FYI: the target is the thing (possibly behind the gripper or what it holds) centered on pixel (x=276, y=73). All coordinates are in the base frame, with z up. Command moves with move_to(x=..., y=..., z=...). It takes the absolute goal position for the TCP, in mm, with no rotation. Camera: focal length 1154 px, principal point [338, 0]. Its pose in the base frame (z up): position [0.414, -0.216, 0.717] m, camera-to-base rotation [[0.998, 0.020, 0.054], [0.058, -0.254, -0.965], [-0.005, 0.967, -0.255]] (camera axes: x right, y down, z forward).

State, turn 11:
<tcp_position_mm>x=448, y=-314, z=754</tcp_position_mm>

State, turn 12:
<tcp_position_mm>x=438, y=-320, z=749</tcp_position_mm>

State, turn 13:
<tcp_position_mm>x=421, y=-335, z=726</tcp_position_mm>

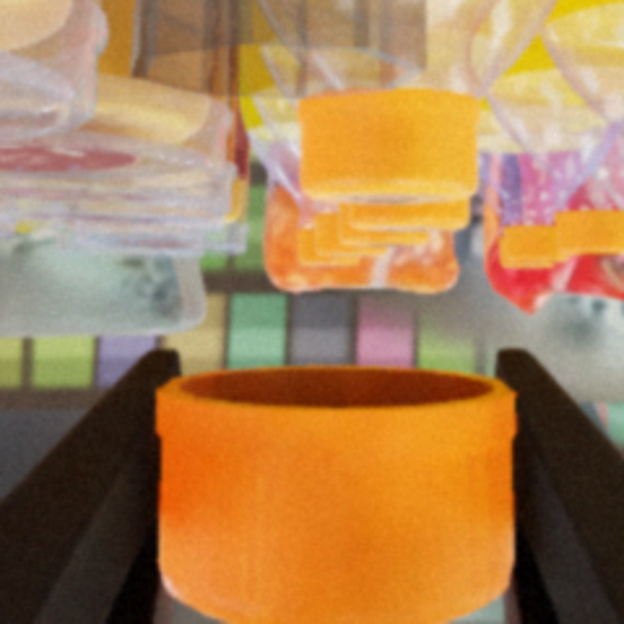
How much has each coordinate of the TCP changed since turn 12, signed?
x=-17, y=-15, z=-23

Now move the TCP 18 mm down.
move_to(x=421, y=-335, z=708)
